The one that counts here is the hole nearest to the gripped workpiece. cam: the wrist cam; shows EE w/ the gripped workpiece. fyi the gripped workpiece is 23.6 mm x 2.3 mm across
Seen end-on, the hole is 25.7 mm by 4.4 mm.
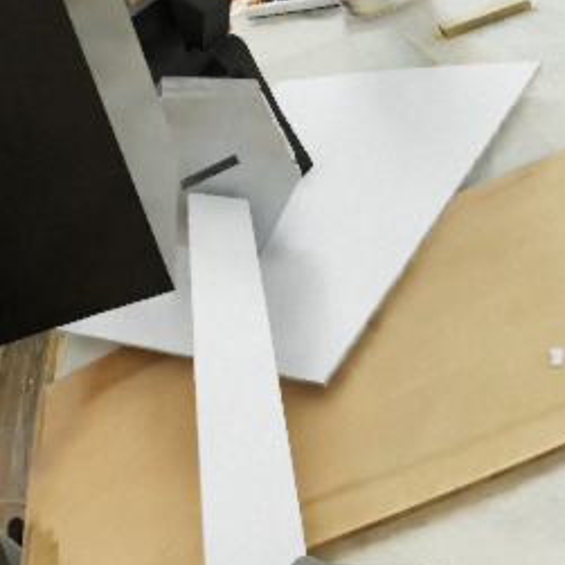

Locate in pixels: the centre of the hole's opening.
(207, 172)

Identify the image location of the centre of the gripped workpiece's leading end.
(217, 198)

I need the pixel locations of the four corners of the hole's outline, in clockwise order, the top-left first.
(176, 182), (235, 154), (240, 163), (181, 191)

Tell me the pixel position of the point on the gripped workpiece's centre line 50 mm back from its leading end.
(224, 268)

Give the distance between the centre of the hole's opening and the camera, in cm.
30.0 cm

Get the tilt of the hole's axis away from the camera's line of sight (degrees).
26°

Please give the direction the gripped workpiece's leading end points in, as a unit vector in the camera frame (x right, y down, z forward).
[-0.09, -0.72, 0.69]

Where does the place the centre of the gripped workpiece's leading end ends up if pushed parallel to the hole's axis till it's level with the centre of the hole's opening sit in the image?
(217, 195)

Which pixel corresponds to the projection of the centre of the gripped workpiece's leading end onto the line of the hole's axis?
(208, 176)

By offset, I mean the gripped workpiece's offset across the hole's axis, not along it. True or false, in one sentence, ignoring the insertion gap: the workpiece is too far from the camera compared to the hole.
True, it is too far from the camera.

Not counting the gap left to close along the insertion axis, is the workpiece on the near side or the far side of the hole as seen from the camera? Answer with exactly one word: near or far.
far

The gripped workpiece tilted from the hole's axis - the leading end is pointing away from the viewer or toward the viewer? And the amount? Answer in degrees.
toward, 1°

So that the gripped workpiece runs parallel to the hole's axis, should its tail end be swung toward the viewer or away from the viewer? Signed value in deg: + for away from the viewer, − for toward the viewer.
-1

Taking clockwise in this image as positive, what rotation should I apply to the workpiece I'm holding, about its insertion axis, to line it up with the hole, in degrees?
-36°

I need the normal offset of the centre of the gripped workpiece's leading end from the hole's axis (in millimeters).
11 mm
